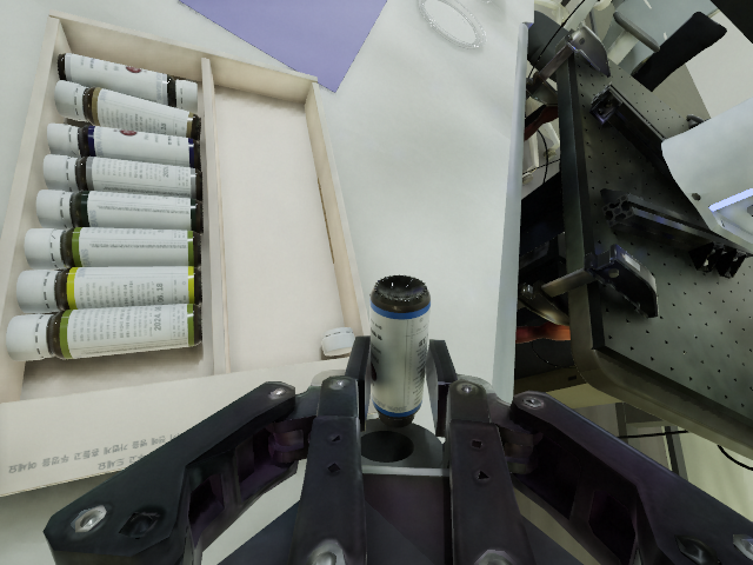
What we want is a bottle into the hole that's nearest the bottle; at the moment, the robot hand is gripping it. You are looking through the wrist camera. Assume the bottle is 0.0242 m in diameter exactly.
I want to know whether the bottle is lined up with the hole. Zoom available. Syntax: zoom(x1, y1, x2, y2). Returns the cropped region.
zoom(230, 200, 510, 480)
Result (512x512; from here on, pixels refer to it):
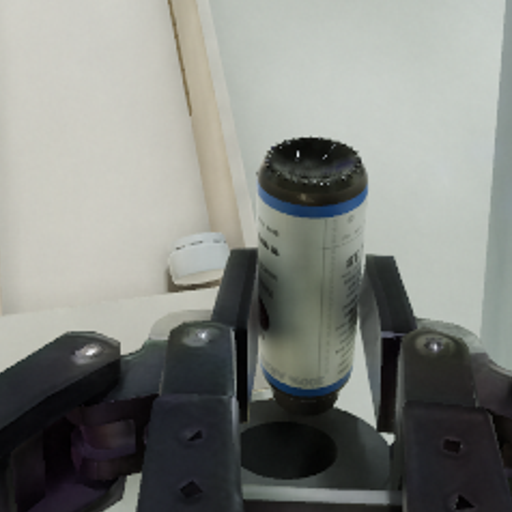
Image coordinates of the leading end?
(305, 387)
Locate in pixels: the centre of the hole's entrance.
(284, 448)
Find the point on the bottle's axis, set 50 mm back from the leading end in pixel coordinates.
(310, 235)
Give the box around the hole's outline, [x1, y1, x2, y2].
[231, 421, 337, 479]
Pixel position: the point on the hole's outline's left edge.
(231, 446)
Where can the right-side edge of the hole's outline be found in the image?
(337, 450)
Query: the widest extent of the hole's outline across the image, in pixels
106 px
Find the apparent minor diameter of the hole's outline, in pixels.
58 px
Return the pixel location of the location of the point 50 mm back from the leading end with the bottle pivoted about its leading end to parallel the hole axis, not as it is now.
(308, 200)
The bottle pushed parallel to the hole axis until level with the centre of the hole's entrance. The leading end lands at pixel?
(304, 413)
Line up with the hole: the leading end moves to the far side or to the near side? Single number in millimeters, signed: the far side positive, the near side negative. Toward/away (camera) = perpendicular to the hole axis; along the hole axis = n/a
-17
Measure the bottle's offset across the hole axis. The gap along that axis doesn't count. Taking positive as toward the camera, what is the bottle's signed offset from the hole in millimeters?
-17 mm
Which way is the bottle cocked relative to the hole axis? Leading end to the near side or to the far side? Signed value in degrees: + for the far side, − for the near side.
24.9
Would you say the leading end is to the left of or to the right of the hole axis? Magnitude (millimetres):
right, 5 mm
